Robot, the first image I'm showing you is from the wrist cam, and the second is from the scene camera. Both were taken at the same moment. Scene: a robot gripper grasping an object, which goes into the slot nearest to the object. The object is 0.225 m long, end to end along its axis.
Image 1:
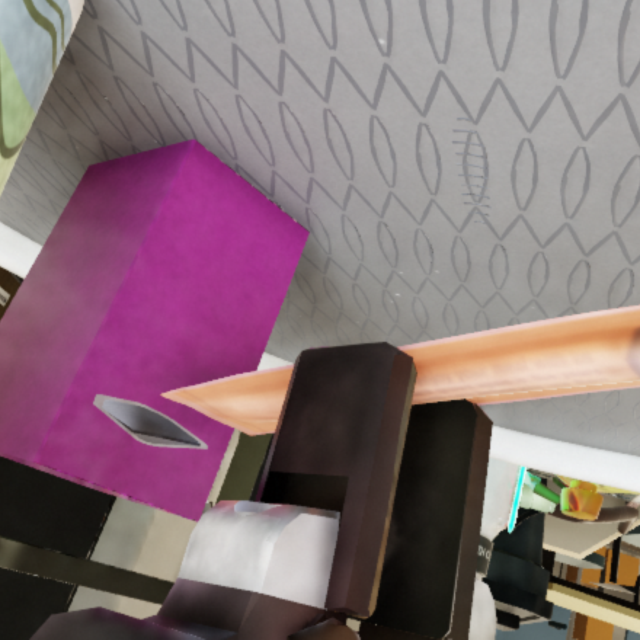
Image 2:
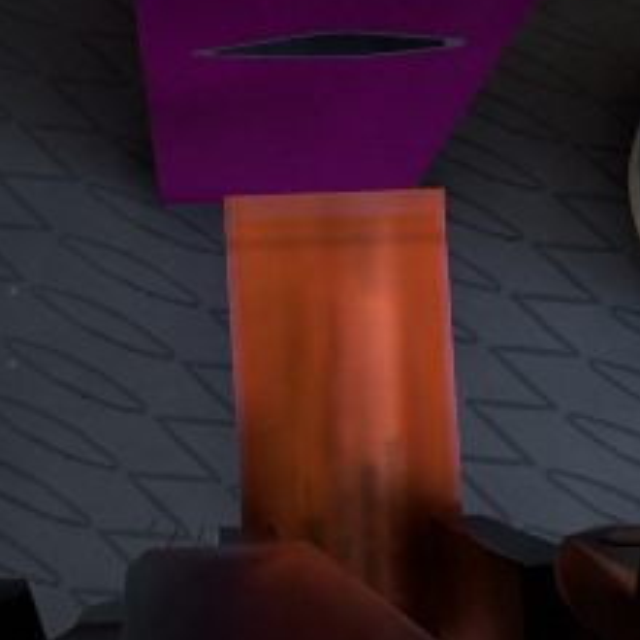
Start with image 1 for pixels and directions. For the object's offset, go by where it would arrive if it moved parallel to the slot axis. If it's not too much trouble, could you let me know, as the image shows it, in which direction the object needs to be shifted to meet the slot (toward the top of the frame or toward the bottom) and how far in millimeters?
Toward the bottom of the frame, 5 mm
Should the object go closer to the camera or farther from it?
Closer
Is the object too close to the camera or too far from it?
Too far
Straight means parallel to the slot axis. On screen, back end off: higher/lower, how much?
Higher, 11.1°
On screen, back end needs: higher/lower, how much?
Lower, 11.1°
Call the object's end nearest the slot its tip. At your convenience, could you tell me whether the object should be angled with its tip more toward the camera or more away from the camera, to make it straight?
Away
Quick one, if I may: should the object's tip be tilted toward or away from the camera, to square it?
Away
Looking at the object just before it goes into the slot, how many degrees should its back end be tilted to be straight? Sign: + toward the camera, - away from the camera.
+2.2°
